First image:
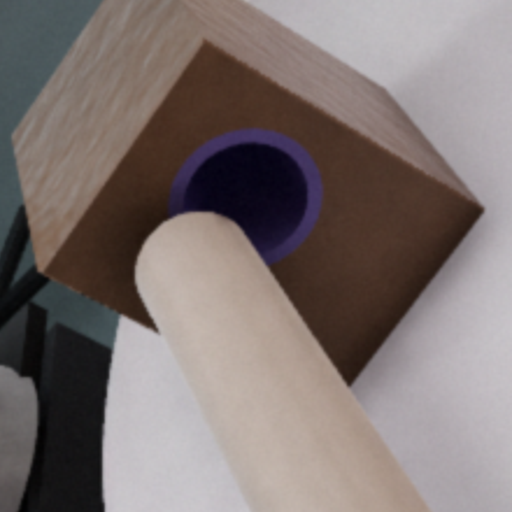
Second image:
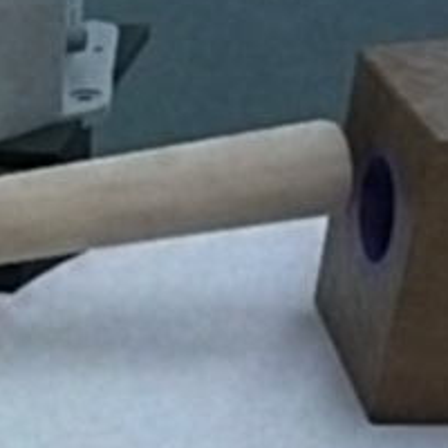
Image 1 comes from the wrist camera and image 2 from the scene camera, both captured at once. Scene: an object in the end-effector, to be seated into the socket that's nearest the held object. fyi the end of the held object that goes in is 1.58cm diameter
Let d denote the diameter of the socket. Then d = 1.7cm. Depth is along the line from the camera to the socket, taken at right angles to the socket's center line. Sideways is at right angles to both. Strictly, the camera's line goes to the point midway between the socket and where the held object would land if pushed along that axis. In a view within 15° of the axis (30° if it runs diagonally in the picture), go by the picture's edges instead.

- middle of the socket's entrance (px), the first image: (246, 201)
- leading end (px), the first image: (188, 258)
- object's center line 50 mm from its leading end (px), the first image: (328, 496)
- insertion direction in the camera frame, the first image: [-0.18, -0.36, 0.92]
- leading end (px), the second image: (340, 165)
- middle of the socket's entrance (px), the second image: (376, 209)
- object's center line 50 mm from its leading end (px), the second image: (14, 217)
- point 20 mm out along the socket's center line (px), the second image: (229, 217)
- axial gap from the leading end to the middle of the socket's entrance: 3 mm
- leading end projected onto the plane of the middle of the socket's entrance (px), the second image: (362, 164)
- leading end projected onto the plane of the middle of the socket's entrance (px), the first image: (184, 247)
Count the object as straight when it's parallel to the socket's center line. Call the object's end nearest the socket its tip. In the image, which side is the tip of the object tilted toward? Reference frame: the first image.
Left
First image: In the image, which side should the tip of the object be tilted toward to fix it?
Right
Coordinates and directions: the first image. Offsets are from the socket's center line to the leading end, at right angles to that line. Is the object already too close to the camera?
No
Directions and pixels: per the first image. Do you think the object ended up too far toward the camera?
No
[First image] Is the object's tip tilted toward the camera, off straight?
Yes.
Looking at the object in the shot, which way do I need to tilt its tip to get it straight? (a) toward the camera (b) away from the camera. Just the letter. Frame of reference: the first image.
b
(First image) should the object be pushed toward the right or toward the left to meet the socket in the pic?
toward the right
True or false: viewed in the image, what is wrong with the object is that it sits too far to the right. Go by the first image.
False
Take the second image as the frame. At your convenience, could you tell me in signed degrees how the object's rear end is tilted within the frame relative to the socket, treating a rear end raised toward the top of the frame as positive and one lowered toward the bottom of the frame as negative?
-6°
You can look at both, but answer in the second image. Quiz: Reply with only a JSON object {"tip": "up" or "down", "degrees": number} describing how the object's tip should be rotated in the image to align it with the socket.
{"tip": "down", "degrees": 6}
